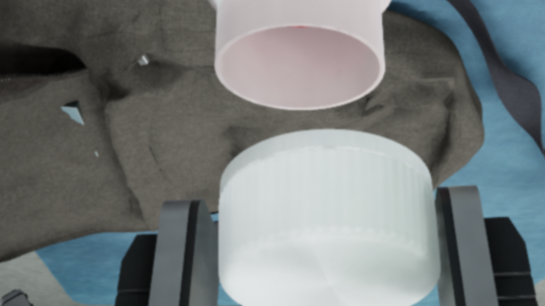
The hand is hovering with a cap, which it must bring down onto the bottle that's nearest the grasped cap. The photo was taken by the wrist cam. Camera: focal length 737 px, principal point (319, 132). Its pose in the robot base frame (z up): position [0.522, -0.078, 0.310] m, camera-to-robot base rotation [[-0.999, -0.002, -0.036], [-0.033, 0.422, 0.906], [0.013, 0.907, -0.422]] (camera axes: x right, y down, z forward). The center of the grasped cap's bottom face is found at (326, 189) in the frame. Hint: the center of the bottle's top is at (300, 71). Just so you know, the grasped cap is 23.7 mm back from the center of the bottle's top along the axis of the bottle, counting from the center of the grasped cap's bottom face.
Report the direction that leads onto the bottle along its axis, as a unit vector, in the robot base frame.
[0.00, 0.00, -1.00]
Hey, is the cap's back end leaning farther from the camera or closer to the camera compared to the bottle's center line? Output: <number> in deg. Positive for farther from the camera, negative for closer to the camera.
-10
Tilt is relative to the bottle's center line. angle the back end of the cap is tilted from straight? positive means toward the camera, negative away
+10°
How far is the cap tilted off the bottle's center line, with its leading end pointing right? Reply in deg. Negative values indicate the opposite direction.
-1
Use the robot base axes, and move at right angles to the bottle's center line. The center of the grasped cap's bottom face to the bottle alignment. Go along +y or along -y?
-y
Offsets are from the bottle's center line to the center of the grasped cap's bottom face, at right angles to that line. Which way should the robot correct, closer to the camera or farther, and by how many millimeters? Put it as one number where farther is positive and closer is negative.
-4.3 mm
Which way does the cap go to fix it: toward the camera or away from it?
Toward the camera, 4.3 mm.
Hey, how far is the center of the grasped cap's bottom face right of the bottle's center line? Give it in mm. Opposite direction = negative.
4.8
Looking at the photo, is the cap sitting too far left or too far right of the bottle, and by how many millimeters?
Too far right, 4.8 mm
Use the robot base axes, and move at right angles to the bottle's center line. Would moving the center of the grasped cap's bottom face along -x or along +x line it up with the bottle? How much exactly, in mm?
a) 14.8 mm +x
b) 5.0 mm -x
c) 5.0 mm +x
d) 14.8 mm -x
c
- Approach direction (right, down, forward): [-0.01, -0.91, 0.42]
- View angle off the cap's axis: 59 deg
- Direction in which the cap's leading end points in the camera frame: [-0.02, -0.82, 0.58]
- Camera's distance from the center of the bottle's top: 14.9 cm
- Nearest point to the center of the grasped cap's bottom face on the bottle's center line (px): (300, 181)
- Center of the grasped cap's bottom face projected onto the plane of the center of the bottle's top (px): (324, 82)
